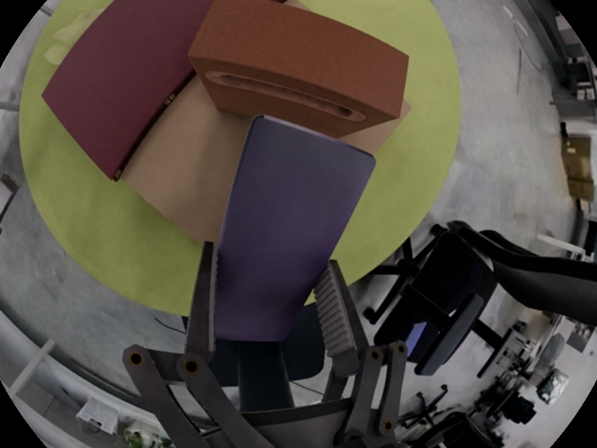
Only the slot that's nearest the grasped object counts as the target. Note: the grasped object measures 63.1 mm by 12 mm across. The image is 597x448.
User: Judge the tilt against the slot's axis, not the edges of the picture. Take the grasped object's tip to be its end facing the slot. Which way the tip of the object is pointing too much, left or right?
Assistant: It points too much to the right.

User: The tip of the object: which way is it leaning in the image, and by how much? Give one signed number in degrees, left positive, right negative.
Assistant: -5.5°

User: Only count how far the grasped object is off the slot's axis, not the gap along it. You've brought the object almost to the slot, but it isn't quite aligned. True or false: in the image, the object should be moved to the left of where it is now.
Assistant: True

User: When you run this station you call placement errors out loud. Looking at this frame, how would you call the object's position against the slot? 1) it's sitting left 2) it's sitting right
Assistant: 2

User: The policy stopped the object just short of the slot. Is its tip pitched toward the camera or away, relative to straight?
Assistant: Its tip is pitched toward the camera.
